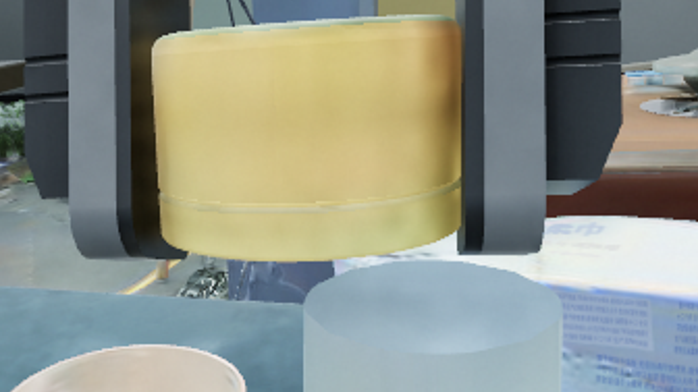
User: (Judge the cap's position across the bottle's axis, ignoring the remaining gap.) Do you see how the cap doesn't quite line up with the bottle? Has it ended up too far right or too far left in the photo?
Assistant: It's ended up too far left.

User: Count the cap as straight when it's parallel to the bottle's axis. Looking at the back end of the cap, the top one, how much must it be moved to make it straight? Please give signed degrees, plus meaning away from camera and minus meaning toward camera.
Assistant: -4°
